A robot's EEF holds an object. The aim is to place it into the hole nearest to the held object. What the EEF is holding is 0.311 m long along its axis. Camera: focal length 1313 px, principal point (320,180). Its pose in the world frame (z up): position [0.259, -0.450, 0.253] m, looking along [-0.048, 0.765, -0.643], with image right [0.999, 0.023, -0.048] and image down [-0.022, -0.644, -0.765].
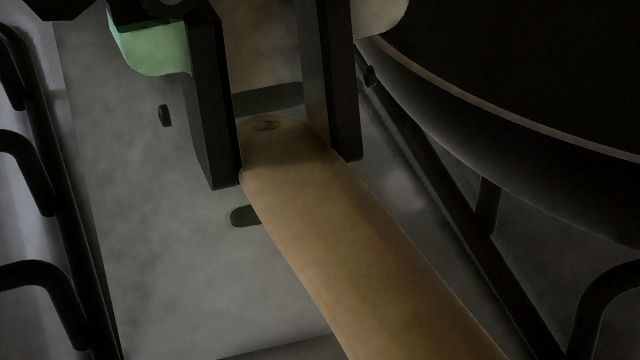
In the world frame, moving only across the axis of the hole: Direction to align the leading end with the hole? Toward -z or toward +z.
+z
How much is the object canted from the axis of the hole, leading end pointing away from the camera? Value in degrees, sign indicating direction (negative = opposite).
20.3
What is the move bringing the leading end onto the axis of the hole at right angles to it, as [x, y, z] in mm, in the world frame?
[2.4, 0.7, 1.8]
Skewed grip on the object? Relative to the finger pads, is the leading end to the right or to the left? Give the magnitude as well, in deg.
0.2 deg left
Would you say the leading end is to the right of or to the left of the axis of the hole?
Left
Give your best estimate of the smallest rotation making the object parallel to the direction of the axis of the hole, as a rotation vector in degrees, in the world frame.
[20, 6, -1]
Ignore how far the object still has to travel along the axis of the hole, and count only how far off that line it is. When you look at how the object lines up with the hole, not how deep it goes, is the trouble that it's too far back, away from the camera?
Yes
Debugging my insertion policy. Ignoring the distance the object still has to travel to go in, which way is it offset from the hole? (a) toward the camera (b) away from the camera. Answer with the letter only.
b
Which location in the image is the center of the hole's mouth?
(263,100)
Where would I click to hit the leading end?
(259,127)
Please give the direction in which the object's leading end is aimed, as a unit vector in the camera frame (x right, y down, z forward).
[-0.24, -0.29, 0.93]
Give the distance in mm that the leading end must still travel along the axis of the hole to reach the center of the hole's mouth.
6.9 mm
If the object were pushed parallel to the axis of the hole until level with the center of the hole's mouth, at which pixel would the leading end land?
(252,109)
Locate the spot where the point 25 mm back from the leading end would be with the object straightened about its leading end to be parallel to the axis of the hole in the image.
(286,197)
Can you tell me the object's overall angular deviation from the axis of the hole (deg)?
21.0
